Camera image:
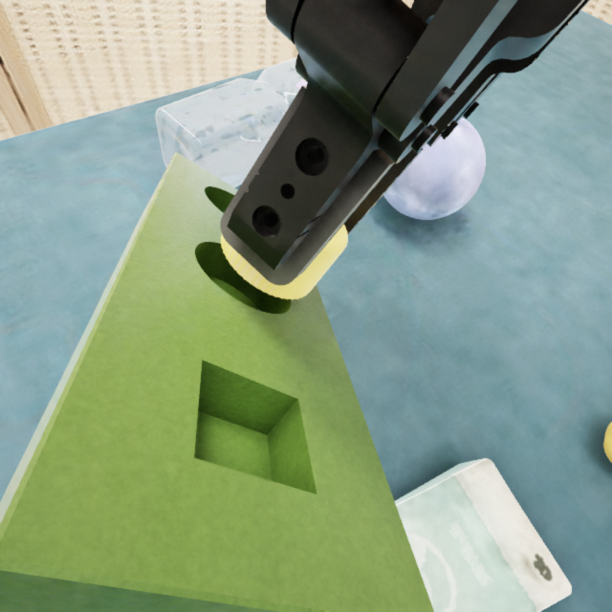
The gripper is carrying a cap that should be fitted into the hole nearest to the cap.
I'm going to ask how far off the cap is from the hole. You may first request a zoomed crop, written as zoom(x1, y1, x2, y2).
zoom(170, 170, 400, 400)
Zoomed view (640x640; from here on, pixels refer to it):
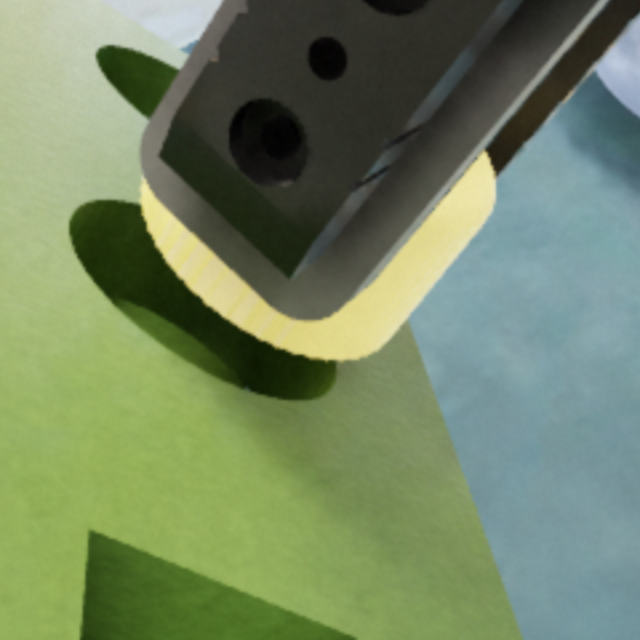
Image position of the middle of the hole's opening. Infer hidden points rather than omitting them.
(209, 296)
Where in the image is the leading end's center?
(272, 251)
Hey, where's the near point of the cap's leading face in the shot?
(225, 321)
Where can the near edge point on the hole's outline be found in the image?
(169, 350)
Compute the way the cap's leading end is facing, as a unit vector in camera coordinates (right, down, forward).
[-0.55, 0.63, 0.55]
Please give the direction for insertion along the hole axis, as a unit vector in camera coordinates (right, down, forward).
[-0.57, 0.74, 0.36]
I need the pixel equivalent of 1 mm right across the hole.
10.0
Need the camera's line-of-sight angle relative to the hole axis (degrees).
67.4°
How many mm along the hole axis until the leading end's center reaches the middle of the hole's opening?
6.2 mm
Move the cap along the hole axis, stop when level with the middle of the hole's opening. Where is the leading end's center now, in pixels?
(240, 297)
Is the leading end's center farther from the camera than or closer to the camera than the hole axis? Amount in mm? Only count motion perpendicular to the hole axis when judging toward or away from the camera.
Farther, 4.5 mm
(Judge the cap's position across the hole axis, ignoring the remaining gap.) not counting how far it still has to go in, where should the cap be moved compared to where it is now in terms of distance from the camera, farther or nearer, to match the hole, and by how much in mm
nearer, 4.5 mm
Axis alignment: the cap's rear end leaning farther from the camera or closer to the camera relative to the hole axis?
Closer
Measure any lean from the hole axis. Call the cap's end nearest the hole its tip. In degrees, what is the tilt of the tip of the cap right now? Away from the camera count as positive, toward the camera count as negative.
+12.3°
